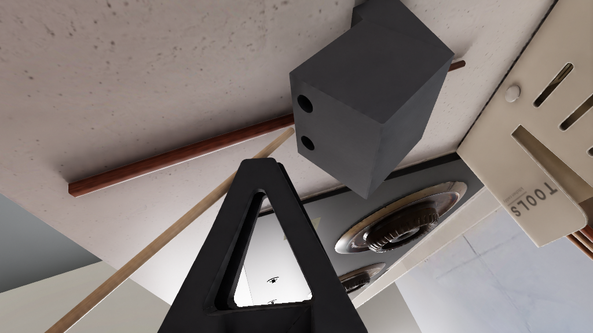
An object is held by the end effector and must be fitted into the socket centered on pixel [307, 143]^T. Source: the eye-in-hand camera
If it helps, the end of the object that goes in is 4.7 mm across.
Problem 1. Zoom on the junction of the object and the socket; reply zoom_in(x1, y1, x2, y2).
zoom_in(230, 70, 340, 180)
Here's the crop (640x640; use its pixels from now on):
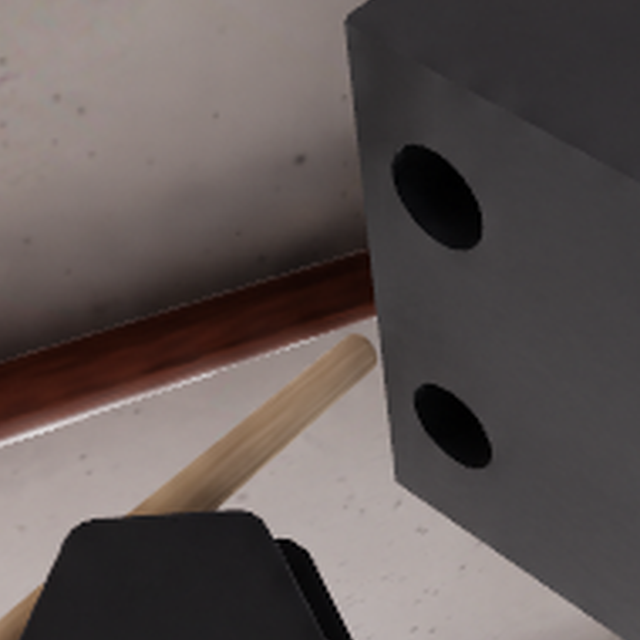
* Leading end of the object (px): (367,345)
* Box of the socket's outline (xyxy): [413, 383, 491, 468]
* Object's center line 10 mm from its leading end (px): (276,424)
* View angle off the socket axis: 63 degrees
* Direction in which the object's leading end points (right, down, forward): [0.72, -0.65, 0.25]
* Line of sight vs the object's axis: 71 degrees
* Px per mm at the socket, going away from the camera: 5.4
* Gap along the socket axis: 4.6 mm
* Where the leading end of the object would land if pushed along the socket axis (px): (406,313)
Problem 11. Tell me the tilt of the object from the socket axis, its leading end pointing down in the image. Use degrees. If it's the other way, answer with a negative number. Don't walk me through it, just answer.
0
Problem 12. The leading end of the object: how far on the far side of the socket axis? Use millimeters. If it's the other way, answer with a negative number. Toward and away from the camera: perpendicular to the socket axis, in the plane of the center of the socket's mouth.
-6.8
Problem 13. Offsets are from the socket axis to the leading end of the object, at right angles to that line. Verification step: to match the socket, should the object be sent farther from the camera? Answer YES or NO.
YES
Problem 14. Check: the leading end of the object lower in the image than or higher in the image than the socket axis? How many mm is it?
9.6 mm higher
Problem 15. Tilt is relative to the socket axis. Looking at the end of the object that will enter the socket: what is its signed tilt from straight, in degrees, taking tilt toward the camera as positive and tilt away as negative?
8°
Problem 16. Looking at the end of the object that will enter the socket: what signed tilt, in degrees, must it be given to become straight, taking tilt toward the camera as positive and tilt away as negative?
-8°
